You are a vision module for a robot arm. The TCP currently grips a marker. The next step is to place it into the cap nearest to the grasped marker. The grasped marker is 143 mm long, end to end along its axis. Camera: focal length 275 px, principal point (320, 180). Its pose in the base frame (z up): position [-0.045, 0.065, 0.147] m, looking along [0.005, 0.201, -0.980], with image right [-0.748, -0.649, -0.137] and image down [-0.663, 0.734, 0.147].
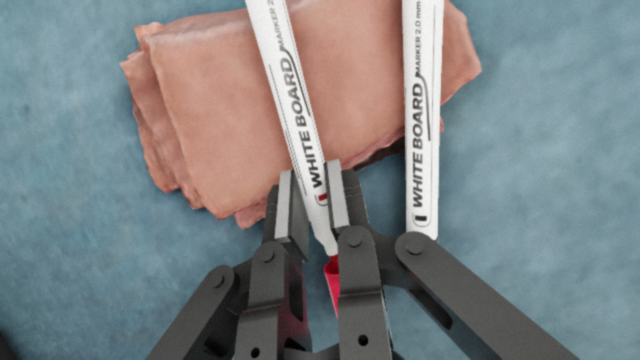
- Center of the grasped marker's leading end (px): (335, 262)
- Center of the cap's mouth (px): (337, 266)
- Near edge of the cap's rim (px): (339, 273)
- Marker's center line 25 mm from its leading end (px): (323, 218)
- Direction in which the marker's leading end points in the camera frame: [0.24, 0.93, 0.28]
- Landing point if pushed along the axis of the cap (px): (337, 268)

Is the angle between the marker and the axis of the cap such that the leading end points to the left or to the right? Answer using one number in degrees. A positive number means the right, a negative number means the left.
-1

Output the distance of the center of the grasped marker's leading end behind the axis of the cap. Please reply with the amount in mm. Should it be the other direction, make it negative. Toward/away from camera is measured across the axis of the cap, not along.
-1.9

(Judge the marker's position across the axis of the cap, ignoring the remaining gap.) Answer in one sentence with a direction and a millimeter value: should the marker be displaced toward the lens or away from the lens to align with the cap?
It should be displaced 1.9 mm away from the lens.

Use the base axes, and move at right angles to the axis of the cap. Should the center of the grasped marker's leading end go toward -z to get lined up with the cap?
Yes

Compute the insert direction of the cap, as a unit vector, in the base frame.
[-0.81, 0.57, -0.16]

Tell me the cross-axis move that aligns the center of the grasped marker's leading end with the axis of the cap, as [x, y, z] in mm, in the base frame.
[0.3, -0.1, -1.9]
